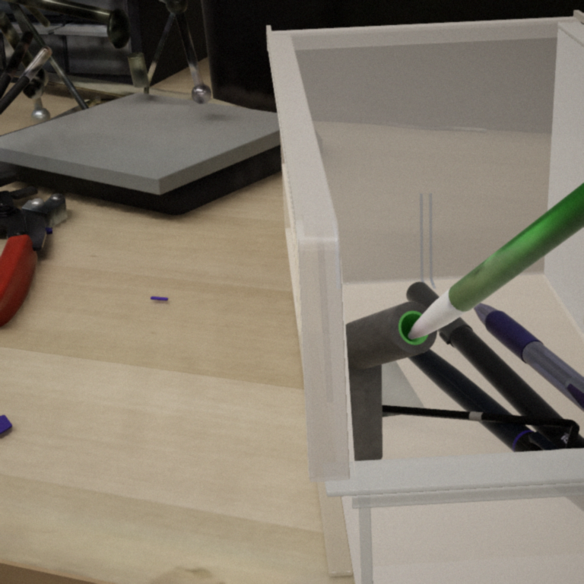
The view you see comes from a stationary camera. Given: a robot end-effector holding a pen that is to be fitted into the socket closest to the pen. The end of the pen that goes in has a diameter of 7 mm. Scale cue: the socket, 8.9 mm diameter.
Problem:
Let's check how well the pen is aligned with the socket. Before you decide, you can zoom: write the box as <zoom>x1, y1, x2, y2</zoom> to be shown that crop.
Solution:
<zoom>350, 280, 460, 390</zoom>
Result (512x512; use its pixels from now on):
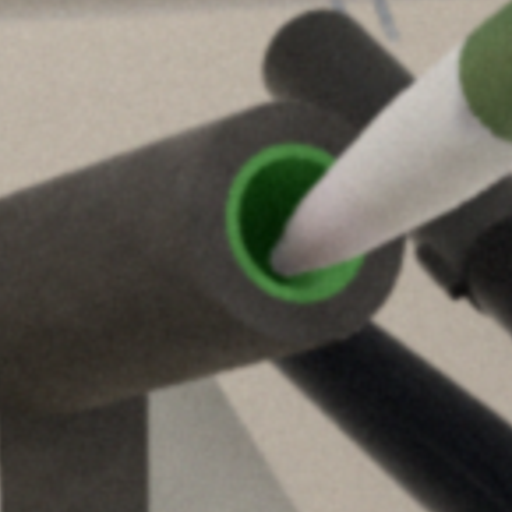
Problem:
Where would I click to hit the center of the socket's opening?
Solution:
(297, 222)
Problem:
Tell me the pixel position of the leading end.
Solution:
(276, 266)
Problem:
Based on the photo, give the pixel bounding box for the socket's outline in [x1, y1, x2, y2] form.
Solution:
[238, 156, 357, 288]
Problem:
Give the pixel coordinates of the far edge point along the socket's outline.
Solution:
(353, 205)
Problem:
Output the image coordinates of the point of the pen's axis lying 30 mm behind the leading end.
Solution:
(503, 95)
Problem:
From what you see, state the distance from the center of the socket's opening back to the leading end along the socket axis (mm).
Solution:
2.3 mm
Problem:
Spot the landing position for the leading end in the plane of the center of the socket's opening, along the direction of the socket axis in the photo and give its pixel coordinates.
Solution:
(260, 271)
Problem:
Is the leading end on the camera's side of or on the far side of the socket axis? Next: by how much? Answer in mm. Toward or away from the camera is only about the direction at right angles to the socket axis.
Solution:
Camera's side, 3.8 mm
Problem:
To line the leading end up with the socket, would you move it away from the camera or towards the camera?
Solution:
Away
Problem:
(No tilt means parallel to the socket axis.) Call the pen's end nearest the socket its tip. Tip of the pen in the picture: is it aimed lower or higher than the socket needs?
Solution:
lower
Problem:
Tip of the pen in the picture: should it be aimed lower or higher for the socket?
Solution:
higher
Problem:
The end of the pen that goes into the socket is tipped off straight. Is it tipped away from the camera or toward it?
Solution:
toward
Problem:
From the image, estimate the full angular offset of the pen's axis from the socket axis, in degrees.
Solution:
13 degrees
